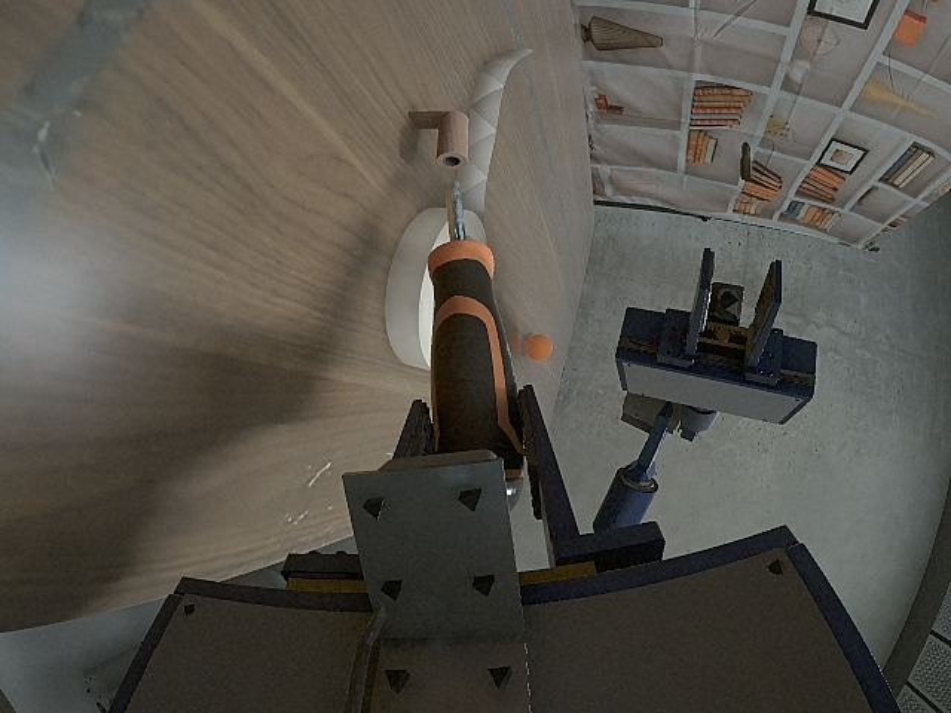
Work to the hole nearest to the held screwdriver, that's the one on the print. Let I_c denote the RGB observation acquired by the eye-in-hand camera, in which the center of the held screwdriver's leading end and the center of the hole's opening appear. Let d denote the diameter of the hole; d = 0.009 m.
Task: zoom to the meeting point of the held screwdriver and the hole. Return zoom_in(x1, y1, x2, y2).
zoom_in(380, 100, 530, 250)
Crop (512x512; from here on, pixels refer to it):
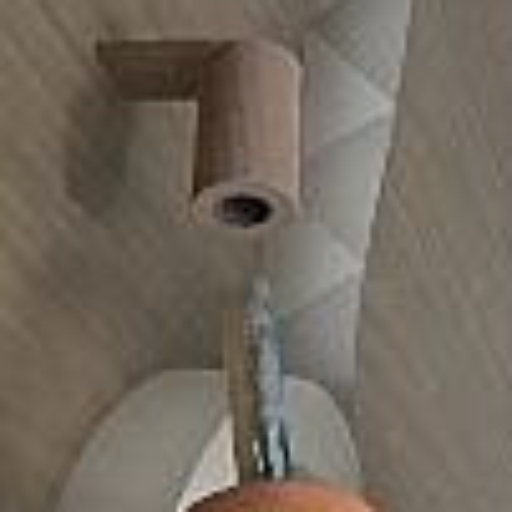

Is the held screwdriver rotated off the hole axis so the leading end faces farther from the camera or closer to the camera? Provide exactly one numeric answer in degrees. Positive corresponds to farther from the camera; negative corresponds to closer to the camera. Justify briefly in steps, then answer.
If it were straight, the held screwdriver would be seen about 58° from end-on
It's seen about 46° from end-on
Its rear end leans 58 - 46 = 12° closer to the camera, so its leading end points farther from the camera
So: 12

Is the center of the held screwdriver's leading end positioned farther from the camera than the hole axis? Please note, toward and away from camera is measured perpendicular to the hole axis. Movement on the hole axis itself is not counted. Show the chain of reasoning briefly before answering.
Leading end at (244, 293), hole at (243, 210)
Gap along the axis ≈ 12.2 mm
Pushed straight in, it lands at (247, 233)
Its miss has a component of 22.1 px farther from the camera
Scale that way ≈ 3.39 px/mm
Offset = 22.1 / 3.39 = 6.5 mm
So: Yes

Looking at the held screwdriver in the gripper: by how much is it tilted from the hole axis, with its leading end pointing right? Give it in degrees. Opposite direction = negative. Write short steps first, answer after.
Leading end at (244, 293)
30 mm back along its center line: (260, 434)
If it were straight, that would be at (239, 456)
The difference has a component of 20.0 px right
At about 6.56 px/mm, that's 20.0 / 6.56 = 3.0 mm
Its rear end leans asin(3.0 / 30) = 6° that way, so its leading end points left
So: -6

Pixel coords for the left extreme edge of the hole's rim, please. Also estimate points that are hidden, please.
(215, 210)

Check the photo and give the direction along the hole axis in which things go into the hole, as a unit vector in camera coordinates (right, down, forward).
[0.01, -0.99, 0.16]

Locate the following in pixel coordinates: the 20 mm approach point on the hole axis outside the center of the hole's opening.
(239, 313)

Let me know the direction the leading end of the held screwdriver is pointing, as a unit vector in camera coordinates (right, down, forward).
[-0.11, -0.93, 0.35]
